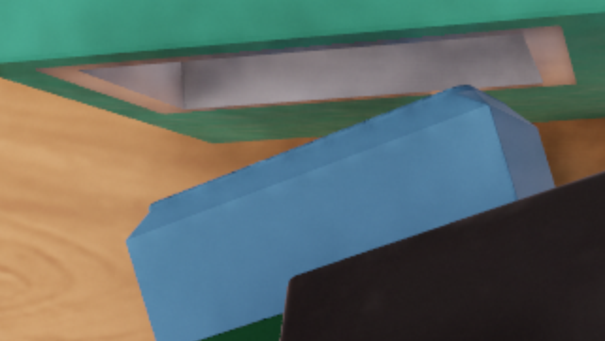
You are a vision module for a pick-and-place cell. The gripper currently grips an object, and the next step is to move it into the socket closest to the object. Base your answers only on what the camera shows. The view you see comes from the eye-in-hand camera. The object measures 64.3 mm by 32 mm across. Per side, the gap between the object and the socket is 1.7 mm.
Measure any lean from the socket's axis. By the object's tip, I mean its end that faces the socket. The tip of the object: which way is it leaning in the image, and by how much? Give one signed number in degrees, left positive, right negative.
14°

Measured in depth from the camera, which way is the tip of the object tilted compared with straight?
Away from the camera

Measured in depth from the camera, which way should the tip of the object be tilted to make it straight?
Toward the camera

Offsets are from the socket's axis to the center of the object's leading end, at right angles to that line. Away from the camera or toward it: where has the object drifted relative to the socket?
Away from it

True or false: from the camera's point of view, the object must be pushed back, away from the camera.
False
